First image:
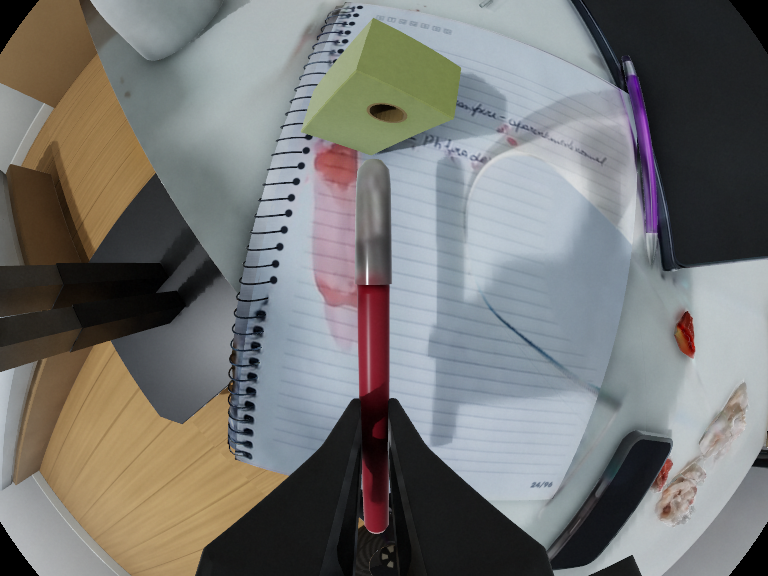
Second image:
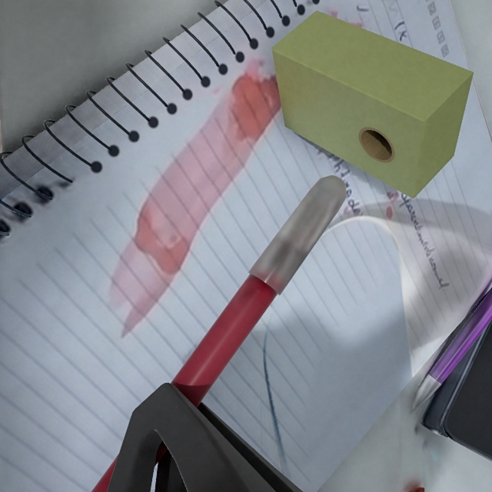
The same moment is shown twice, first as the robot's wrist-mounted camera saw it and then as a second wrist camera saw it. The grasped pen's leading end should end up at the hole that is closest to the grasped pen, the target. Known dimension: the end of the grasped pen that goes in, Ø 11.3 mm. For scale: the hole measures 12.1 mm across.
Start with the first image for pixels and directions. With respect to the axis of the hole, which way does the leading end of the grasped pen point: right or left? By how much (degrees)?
Left, 11°
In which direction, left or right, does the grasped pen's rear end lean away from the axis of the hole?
Right
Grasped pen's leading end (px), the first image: (373, 160)
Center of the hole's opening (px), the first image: (386, 113)
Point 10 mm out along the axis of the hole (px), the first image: (381, 138)
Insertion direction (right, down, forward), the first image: [0.19, -0.98, -0.06]
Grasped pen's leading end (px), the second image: (338, 179)
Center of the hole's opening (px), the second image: (376, 145)
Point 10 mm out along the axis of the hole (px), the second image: (356, 164)
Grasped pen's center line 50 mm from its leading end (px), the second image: (245, 309)
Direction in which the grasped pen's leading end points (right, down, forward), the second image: [0.59, -0.80, 0.15]
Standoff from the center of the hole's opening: 18.6 mm
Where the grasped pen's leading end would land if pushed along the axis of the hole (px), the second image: (375, 143)
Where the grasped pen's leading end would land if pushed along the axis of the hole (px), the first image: (384, 112)
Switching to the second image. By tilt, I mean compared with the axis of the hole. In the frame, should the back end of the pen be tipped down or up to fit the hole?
up
